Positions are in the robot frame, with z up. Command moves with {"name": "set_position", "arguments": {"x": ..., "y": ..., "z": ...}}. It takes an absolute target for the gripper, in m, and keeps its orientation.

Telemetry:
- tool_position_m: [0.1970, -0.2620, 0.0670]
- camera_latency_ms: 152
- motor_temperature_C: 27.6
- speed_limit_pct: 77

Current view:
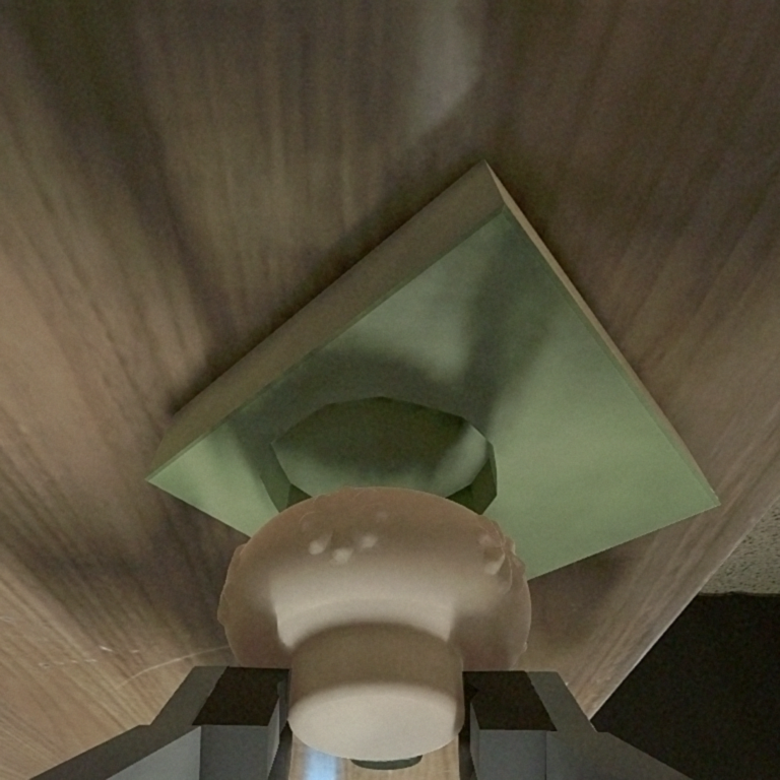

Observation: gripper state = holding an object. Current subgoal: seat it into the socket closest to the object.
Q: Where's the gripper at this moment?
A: [0.1970, -0.2620, 0.0670]
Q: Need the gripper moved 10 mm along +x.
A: {"name": "set_position", "arguments": {"x": 0.2070, "y": -0.2620, "z": 0.0670}}
